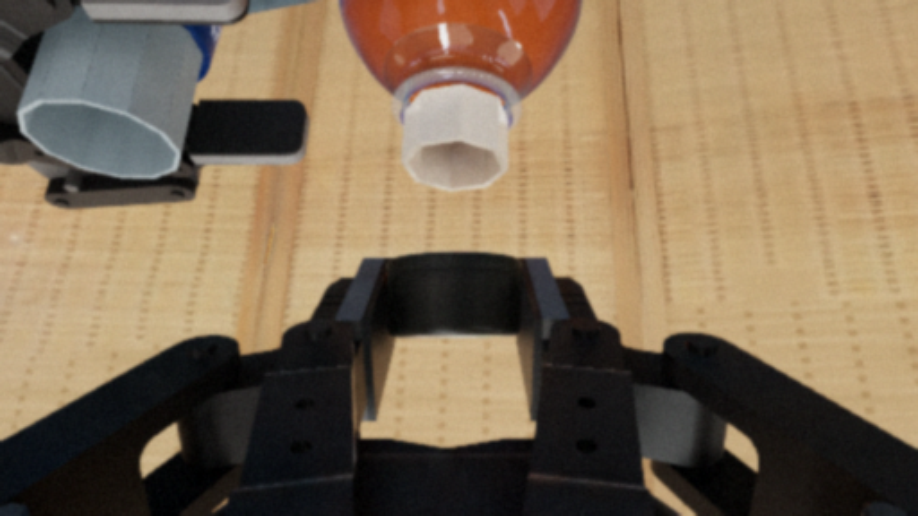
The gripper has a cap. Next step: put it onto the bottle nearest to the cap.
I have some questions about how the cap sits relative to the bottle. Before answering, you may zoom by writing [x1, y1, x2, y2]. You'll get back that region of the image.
[310, 90, 640, 420]
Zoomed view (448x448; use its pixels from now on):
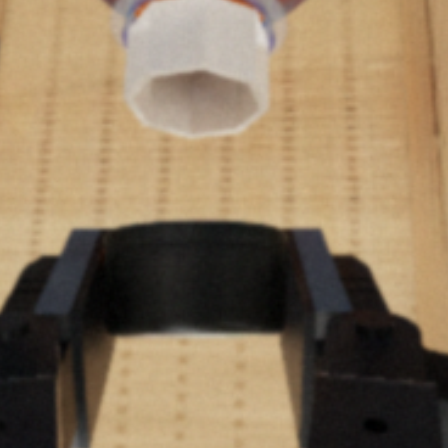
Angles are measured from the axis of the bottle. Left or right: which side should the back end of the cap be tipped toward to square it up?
Left
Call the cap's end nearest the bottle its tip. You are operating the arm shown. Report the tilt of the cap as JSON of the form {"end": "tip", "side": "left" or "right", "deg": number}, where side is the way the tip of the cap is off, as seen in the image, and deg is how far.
{"end": "tip", "side": "left", "deg": 2}
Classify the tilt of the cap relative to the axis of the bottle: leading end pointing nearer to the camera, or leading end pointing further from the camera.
Nearer
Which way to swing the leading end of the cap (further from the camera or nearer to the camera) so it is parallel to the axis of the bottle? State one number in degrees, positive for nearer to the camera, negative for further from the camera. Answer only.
-13
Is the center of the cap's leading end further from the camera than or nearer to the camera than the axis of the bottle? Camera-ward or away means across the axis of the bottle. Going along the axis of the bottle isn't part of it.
Further
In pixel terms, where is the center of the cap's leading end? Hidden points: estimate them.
(194, 234)
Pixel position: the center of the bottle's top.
(197, 104)
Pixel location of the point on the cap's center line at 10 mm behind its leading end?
(195, 293)
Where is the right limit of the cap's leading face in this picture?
(285, 233)
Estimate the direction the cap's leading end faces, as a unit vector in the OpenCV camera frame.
[-0.01, -0.99, 0.15]
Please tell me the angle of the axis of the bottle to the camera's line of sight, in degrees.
60
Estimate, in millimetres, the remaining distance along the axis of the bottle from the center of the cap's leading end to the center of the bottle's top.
23 mm
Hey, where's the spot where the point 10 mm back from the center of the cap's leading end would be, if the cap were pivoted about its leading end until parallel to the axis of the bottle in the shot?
(193, 290)
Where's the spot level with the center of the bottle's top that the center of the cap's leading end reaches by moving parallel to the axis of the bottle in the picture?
(198, 116)
